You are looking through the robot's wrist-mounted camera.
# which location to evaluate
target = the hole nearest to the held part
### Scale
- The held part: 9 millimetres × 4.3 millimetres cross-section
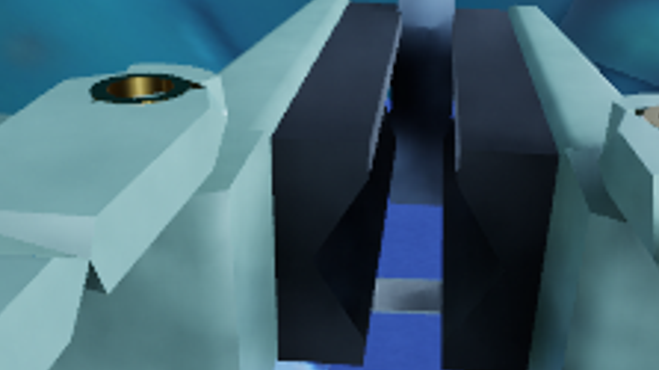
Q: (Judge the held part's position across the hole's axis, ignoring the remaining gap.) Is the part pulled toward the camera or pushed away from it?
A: pulled

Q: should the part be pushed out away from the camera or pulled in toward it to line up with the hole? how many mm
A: pushed out away from the camera, 2.2 mm

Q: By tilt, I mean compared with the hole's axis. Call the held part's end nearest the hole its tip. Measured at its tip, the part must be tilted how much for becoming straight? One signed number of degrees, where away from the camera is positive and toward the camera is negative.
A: +8°

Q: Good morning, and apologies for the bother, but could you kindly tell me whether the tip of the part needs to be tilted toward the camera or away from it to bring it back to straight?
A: Away
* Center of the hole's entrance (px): (407, 295)
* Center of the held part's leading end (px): (417, 199)
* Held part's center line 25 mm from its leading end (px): (424, 41)
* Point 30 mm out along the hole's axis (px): (414, 151)
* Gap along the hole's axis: 22.8 mm
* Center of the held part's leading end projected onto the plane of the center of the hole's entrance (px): (411, 304)
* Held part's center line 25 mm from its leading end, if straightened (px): (425, 50)
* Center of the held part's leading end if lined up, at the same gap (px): (412, 190)
